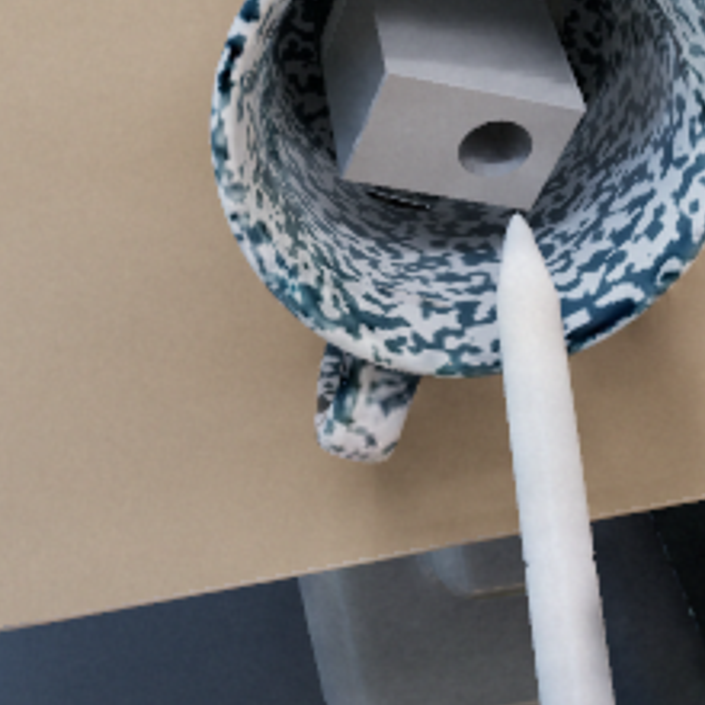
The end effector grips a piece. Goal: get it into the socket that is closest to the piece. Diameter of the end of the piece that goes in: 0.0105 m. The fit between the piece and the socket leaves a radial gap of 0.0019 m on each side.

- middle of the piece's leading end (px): (516, 215)
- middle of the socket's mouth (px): (495, 149)
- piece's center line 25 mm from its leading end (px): (533, 351)
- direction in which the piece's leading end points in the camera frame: [-0.05, -0.88, 0.47]
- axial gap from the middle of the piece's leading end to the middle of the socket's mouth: 24.3 mm
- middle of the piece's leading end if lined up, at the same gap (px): (521, 239)
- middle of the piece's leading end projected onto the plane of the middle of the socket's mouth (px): (489, 125)
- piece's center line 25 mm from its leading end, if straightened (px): (548, 323)
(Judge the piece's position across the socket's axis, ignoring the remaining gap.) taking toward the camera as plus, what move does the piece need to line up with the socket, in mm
-6.3 mm
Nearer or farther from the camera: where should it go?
farther
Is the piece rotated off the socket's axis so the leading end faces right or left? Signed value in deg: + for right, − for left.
8.3
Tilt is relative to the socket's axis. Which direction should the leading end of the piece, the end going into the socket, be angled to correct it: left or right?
left
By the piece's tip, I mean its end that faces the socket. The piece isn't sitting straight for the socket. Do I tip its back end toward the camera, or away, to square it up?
Toward
